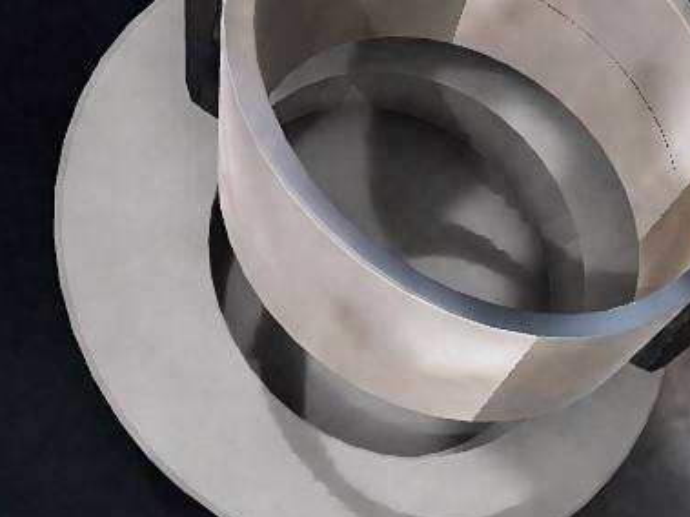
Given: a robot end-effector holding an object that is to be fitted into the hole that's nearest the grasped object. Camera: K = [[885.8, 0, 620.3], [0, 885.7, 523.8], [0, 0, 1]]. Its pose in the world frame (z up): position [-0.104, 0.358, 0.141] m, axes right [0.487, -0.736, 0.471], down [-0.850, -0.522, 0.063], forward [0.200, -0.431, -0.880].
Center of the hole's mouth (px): [415, 269]
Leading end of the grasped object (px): [459, 214]
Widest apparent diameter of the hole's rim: 402 px
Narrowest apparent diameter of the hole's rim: 356 px
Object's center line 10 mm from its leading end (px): [487, 154]
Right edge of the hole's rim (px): [585, 286]
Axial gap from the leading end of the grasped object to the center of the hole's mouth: 21.8 mm
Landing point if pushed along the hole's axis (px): [403, 258]
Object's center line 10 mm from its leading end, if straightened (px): [493, 187]
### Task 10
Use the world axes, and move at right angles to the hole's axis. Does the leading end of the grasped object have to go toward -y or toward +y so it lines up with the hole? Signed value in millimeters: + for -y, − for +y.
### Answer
1.8
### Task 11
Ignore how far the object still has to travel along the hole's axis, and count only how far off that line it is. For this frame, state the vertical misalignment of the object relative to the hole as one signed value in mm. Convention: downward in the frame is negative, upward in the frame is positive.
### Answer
+1.2 mm
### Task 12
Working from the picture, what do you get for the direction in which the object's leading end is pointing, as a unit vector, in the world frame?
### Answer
[-0.22, -0.19, -0.95]
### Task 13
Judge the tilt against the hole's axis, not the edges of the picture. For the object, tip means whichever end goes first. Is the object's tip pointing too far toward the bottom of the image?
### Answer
Yes
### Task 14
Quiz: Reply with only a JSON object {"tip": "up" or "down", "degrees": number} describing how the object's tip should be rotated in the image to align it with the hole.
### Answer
{"tip": "up", "degrees": 17}
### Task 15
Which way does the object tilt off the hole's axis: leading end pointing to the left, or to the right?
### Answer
Right
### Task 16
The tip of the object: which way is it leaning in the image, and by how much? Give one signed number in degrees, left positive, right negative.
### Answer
-2°
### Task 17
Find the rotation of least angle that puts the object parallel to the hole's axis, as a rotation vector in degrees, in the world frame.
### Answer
[11, -13, 0]
